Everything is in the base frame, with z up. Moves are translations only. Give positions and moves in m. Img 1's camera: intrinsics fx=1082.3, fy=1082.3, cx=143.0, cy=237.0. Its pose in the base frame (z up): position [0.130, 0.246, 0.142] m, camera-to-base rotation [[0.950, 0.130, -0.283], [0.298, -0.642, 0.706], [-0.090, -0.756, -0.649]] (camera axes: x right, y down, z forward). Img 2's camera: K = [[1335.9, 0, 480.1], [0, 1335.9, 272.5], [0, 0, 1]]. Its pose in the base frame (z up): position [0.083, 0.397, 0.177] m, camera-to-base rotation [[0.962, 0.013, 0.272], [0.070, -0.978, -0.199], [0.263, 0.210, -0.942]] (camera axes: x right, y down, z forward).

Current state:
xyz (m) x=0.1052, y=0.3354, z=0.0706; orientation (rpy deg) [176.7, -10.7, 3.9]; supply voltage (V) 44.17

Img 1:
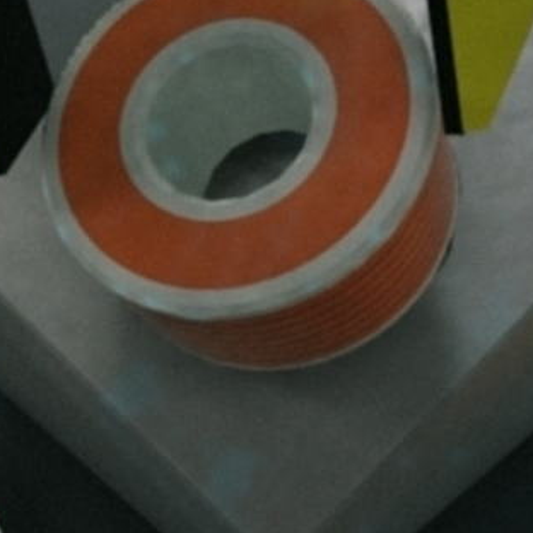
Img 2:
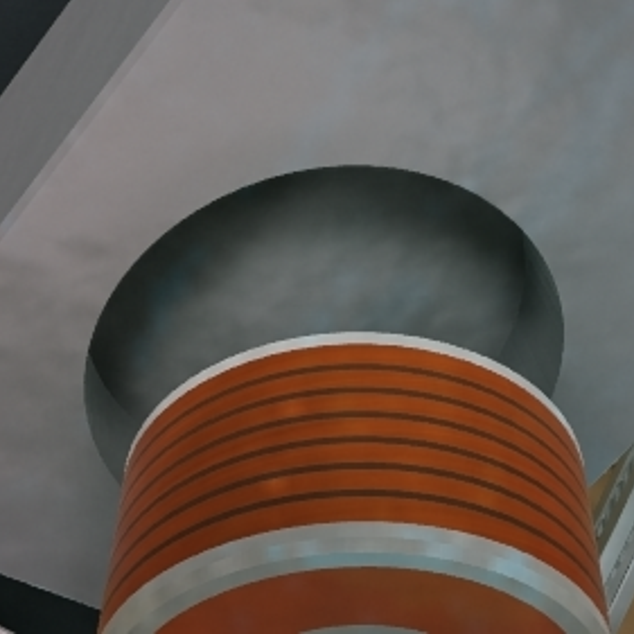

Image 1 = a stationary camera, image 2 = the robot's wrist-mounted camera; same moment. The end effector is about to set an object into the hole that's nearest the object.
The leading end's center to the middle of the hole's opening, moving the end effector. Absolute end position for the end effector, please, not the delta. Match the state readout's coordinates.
x=0.1034, y=0.3450, z=0.0647

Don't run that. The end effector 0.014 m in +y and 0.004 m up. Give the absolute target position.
x=0.1052, y=0.3494, z=0.0746
